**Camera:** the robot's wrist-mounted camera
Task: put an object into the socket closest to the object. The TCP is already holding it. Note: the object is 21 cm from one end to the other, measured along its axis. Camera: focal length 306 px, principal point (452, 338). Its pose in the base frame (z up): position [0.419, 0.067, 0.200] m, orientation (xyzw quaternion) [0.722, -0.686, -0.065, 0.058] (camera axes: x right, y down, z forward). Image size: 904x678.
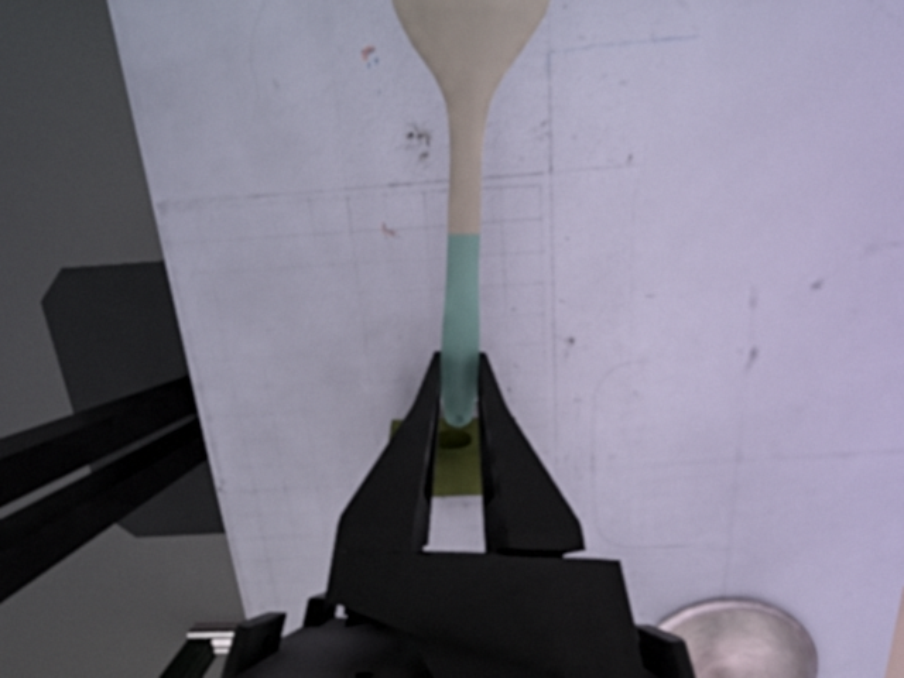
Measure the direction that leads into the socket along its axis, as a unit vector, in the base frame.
[-0.90, -0.02, -0.44]
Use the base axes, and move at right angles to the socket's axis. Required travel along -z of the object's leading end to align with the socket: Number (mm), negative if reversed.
-4
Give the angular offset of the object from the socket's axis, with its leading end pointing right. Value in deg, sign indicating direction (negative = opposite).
0
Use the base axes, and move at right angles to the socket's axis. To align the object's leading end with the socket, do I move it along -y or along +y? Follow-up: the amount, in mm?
+y, 3 mm
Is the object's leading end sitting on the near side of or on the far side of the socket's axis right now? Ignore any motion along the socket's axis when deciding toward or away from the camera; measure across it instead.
Far side
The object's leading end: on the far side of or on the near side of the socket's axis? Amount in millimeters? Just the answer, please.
Far side, 5 mm
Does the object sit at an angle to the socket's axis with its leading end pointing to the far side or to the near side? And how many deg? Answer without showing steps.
Far side, 1°
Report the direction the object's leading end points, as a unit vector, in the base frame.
[-0.88, -0.03, -0.47]
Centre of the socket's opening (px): (451, 439)
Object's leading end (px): (458, 425)
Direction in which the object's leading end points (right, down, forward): [-0.01, 0.79, 0.61]
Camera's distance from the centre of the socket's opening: 17.9 cm
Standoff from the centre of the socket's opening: 7 mm
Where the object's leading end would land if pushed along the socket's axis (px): (457, 432)
